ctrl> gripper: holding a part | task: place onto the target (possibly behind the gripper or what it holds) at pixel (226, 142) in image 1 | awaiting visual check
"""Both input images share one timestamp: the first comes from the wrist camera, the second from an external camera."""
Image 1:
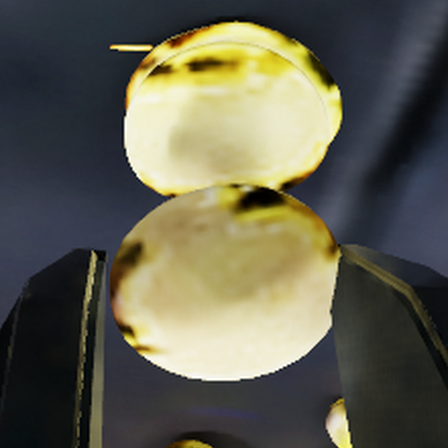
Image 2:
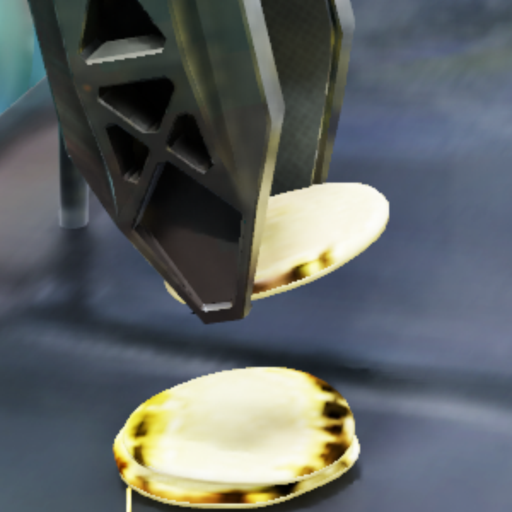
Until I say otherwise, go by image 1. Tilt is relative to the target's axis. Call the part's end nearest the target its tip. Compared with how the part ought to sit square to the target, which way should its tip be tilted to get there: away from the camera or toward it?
Toward it
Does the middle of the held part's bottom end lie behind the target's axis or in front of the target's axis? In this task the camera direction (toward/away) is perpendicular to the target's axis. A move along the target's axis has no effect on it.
Behind
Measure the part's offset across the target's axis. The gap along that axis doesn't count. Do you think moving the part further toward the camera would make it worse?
No
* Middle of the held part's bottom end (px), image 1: (229, 283)
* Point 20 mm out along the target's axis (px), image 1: (229, 227)
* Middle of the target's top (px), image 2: (246, 417)
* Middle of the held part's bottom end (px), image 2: (280, 254)
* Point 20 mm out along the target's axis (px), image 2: (239, 289)
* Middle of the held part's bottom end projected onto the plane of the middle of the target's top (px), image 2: (288, 419)
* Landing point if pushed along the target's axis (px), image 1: (225, 170)
